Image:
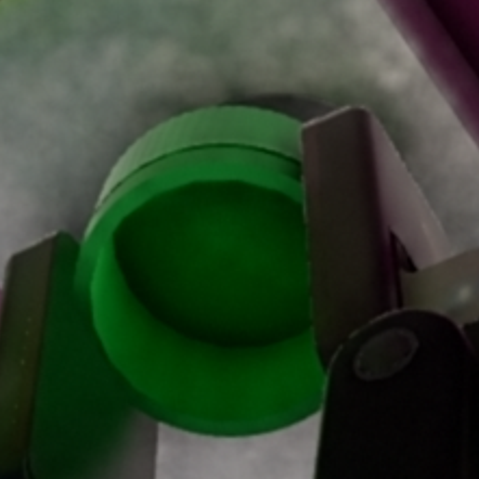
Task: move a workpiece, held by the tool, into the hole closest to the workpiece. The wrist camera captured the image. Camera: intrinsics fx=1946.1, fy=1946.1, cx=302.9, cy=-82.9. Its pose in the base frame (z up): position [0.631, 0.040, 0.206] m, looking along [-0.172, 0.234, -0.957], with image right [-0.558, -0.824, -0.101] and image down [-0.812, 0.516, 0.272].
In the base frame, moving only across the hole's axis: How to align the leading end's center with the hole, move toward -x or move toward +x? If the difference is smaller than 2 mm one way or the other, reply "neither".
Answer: -x
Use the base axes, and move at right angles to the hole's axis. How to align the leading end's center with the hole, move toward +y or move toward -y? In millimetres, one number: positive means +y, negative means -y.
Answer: -3.1
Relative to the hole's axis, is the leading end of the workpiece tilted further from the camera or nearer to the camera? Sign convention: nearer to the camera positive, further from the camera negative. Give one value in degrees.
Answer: 0
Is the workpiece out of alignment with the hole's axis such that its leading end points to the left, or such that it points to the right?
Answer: Left
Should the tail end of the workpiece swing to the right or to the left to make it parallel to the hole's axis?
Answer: Left
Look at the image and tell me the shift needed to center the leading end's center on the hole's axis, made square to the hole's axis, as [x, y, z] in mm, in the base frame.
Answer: [-3.2, -3.1, 0.0]
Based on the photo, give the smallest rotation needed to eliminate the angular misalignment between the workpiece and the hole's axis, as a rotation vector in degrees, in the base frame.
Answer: [-2, 2, 0]
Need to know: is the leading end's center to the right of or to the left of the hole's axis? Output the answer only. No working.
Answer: Left
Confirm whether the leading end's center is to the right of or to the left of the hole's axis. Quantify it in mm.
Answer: Left, 4.5 mm
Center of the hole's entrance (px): x=282, y=226
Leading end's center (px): x=237, y=227
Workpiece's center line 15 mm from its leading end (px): x=225, y=295
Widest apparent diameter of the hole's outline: 284 px
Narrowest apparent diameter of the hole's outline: 257 px
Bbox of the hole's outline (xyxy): [142, 93, 424, 354]
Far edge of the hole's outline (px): x=247, y=348
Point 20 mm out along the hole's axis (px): x=259, y=314
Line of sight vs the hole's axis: 26 degrees
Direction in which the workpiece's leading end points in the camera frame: [0.05, -0.29, 0.96]
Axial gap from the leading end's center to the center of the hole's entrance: 2.9 mm
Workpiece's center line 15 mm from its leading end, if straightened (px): x=217, y=293
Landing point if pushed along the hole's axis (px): x=241, y=216
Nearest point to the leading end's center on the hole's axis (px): x=279, y=237
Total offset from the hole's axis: 4.5 mm
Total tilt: 3 degrees
